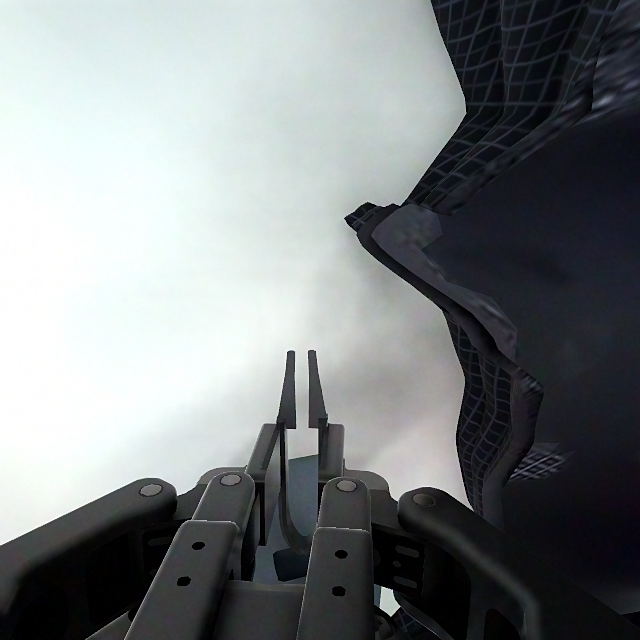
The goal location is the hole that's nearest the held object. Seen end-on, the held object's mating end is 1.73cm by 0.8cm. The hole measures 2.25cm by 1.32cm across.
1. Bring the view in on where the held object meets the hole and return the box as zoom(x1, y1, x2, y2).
zoom(180, 330, 440, 590)
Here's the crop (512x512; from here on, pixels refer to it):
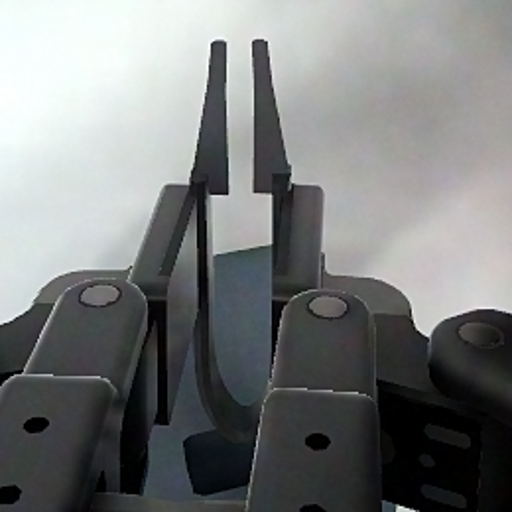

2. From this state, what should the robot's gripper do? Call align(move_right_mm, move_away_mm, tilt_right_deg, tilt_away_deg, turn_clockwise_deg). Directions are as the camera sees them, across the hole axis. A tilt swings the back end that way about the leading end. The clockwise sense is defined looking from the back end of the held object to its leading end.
align(0.1, 0.3, 0, -9, -20)

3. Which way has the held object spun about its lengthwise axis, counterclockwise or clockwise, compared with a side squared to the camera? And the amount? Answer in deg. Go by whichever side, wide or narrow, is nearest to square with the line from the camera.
clockwise, 6 deg

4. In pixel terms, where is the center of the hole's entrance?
(244, 453)

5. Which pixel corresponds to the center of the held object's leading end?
(243, 431)

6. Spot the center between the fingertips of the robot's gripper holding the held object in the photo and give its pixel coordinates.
(242, 237)

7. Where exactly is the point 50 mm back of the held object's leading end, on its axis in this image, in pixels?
(241, 189)

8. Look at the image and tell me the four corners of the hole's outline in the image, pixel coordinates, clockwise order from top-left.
(179, 437), (291, 411), (311, 469), (193, 499)

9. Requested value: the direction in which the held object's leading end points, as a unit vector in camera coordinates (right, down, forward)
[0.00, 0.96, 0.27]

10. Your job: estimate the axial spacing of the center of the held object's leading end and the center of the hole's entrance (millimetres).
6.3 mm

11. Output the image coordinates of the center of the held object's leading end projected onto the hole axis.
(244, 429)
